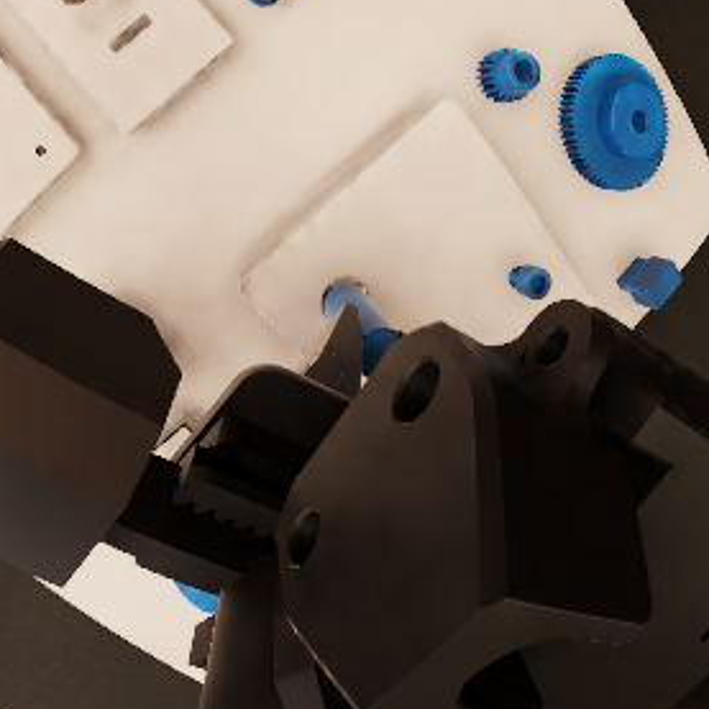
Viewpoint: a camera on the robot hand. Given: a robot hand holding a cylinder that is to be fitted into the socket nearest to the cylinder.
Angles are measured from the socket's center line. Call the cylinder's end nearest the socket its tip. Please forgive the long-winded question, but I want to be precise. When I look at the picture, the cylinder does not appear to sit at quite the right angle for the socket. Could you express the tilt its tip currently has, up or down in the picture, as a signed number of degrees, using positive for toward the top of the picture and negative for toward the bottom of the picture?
+3°
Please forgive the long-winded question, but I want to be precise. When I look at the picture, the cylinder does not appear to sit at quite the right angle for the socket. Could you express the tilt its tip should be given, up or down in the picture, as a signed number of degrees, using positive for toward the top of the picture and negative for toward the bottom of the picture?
-3°
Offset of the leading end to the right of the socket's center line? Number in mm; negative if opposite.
-0.2
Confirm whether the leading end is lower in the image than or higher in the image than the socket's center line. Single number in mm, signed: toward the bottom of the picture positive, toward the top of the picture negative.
0.6
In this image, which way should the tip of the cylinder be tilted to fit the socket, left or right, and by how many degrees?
Left, 3 degrees
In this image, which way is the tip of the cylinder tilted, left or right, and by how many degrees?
Right, 3 degrees
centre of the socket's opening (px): (344, 301)
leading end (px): (345, 304)
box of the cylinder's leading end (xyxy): [323, 283, 366, 325]
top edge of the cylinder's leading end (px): (345, 283)
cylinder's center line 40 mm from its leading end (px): (373, 344)
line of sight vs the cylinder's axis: 21°
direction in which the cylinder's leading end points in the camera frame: [-0.16, -0.21, 0.96]
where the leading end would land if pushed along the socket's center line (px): (344, 303)
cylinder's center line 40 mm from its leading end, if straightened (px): (379, 336)
